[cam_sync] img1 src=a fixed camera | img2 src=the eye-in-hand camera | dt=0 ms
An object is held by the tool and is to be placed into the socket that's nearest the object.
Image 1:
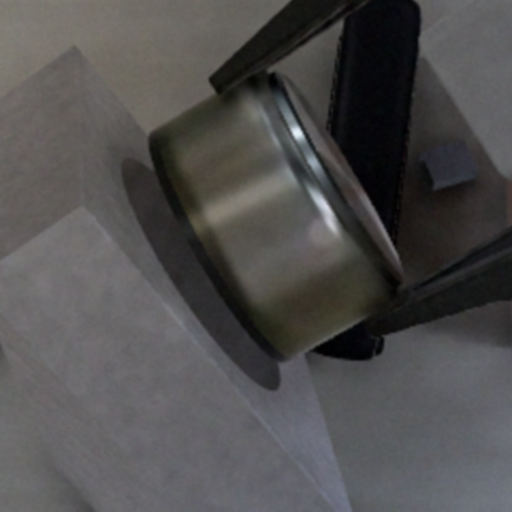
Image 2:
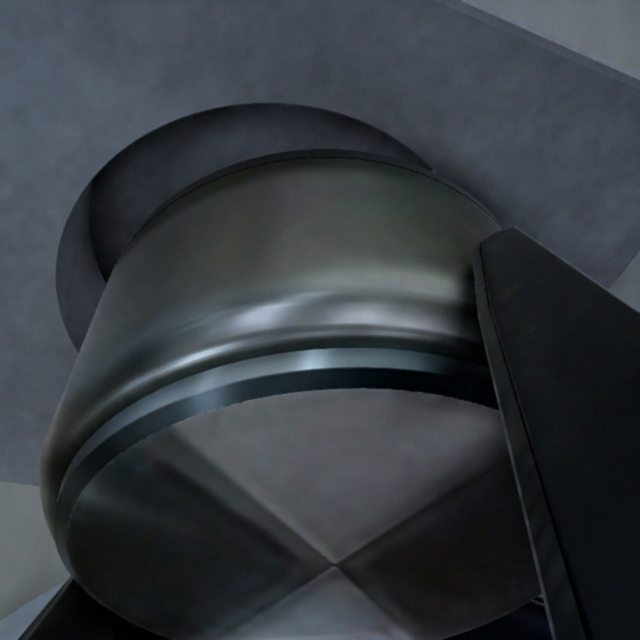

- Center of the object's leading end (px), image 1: (219, 244)
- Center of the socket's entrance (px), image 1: (202, 271)
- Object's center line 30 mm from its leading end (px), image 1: (316, 188)
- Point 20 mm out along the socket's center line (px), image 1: (265, 229)
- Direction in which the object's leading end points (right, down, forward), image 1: [-0.84, 0.51, 0.19]
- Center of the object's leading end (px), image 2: (319, 346)
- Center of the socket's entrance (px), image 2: (273, 312)
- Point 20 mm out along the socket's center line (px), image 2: (276, 393)
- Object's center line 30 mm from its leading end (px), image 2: (330, 503)
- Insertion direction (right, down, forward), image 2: [-0.09, -0.61, 0.79]
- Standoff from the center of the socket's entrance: 6 mm
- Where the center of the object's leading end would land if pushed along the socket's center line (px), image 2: (316, 323)
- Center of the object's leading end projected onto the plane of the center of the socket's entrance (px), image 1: (199, 257)
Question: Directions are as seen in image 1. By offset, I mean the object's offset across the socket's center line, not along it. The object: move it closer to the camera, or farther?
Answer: Closer
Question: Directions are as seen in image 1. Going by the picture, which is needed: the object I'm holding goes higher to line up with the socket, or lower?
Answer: lower
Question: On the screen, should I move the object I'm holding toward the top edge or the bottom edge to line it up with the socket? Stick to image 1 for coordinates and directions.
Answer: bottom
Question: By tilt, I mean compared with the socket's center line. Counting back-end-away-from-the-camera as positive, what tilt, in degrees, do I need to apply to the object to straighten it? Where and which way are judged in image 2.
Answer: -3 degrees
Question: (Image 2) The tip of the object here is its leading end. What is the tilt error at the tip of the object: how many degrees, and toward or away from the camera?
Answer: 3° toward the camera
